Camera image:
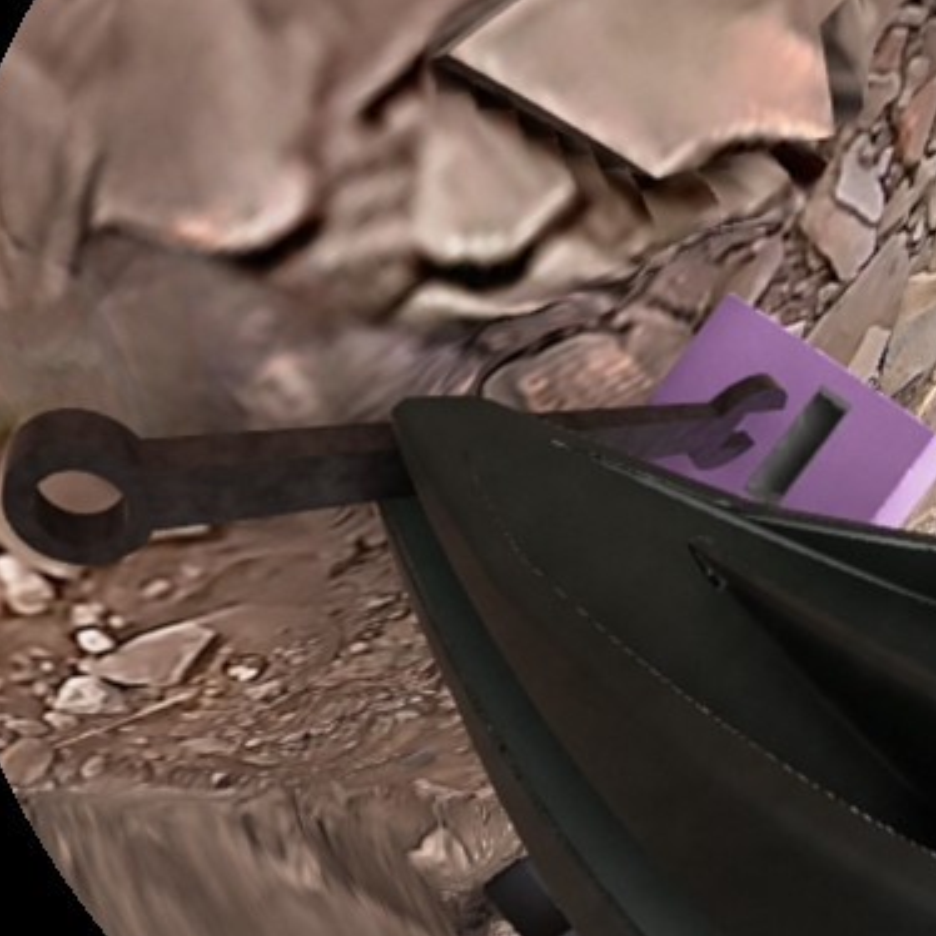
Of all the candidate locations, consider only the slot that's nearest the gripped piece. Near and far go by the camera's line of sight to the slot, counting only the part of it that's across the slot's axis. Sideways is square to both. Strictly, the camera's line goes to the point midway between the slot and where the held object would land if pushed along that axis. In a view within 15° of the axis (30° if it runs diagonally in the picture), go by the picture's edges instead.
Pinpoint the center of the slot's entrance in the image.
(796, 448)
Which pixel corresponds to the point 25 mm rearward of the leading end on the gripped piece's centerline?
(686, 429)
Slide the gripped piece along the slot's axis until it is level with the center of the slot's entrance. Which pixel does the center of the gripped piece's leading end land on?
(788, 435)
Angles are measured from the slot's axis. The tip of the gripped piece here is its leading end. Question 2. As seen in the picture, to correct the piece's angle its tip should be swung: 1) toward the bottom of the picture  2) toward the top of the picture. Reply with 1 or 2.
1
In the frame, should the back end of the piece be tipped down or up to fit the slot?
up
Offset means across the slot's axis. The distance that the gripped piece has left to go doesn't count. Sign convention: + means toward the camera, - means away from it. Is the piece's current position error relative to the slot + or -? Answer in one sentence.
The error is -.
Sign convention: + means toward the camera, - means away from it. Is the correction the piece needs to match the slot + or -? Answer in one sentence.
The correction is +.
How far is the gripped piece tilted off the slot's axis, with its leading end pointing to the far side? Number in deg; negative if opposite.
-1
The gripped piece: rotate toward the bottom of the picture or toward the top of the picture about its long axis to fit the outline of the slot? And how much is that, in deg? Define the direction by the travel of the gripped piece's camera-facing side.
Up, 11°
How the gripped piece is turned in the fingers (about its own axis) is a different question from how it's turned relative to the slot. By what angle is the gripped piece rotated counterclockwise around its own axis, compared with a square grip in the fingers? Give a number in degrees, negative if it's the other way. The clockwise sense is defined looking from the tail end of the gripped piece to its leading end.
-5
